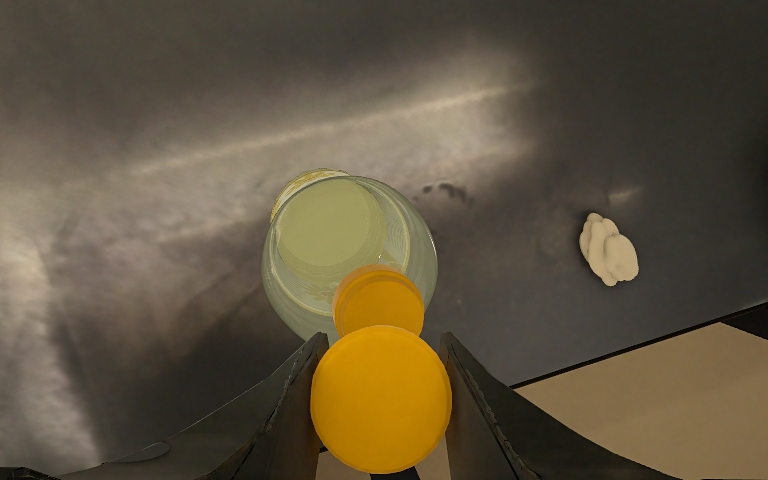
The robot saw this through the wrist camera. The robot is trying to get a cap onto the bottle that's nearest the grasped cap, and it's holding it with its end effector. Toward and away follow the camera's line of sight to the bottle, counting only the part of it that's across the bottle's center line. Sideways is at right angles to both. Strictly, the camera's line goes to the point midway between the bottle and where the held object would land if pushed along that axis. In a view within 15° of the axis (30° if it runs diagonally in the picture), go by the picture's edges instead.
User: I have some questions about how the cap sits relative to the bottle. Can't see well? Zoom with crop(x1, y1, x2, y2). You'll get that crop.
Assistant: crop(160, 170, 470, 480)
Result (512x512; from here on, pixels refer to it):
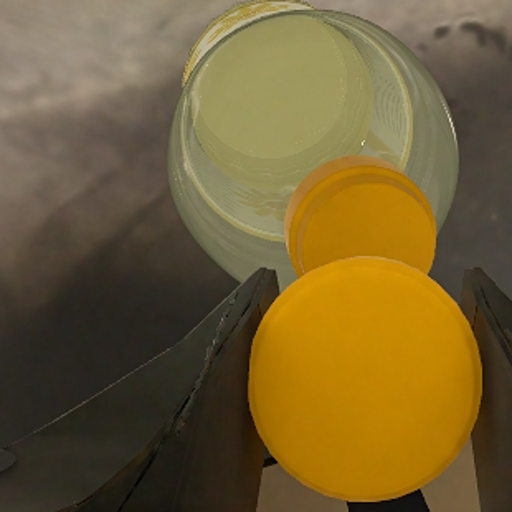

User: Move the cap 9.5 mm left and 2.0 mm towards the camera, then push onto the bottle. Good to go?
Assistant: No. That move goes the wrong way. Tilt the cap's tail end 3 degrees right and 22 degrees away from the camera, pivoting on its leading end. Move the cap 9.5 mm right and 2.0 mm towards the camera. Then slide it straight on.

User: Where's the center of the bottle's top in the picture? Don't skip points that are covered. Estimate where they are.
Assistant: (370,249)

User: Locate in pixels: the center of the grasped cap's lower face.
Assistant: (367,363)

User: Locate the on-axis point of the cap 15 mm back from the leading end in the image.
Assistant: (363,378)

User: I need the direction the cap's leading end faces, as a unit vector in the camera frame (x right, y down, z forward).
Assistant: [0.03, 0.15, 0.99]

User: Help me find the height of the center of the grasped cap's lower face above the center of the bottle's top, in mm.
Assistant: 36.1 mm

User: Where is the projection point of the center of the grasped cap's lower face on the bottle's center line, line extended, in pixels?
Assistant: (415,323)

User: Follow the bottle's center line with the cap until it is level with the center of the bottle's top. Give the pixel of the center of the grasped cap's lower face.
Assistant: (332,281)
